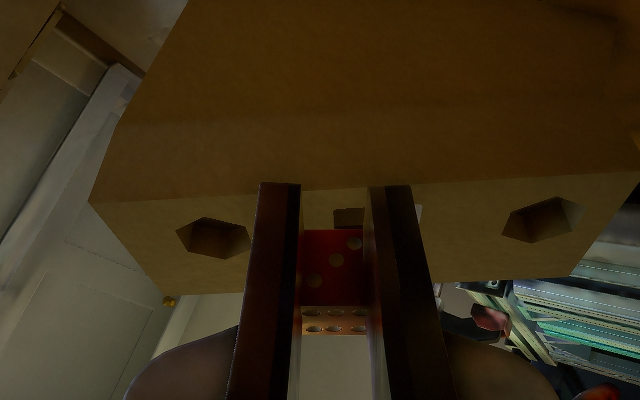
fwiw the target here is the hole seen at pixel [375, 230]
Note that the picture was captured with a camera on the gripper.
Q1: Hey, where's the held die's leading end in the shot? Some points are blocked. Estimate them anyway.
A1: (333, 248)
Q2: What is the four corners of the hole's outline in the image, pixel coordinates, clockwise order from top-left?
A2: (330, 209), (422, 204), (415, 249), (335, 253)
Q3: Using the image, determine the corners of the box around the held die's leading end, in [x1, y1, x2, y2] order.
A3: [290, 227, 375, 266]
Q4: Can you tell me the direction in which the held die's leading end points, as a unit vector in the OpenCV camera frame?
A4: [0.02, -0.80, 0.60]
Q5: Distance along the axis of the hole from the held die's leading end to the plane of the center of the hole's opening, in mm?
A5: 16.1 mm
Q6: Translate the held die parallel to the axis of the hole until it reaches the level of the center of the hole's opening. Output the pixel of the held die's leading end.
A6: (331, 182)
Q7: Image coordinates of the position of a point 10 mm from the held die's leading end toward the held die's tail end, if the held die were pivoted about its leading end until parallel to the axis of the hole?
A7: (335, 297)
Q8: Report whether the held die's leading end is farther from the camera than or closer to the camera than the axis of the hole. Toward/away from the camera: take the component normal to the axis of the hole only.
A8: closer
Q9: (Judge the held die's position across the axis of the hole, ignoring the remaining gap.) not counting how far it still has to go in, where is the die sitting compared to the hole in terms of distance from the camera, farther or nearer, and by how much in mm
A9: nearer, 19.8 mm
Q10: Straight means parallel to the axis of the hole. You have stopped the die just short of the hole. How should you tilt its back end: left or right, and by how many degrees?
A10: Right, 2°
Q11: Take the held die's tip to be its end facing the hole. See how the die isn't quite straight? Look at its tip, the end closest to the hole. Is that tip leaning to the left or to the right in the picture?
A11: Right
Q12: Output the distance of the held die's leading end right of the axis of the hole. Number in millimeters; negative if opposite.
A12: -9.2
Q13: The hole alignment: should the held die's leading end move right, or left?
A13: right
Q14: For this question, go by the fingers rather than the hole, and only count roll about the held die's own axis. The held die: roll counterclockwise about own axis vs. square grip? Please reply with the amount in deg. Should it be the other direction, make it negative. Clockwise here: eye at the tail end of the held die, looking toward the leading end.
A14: 2
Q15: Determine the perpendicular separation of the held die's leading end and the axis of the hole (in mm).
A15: 21.8
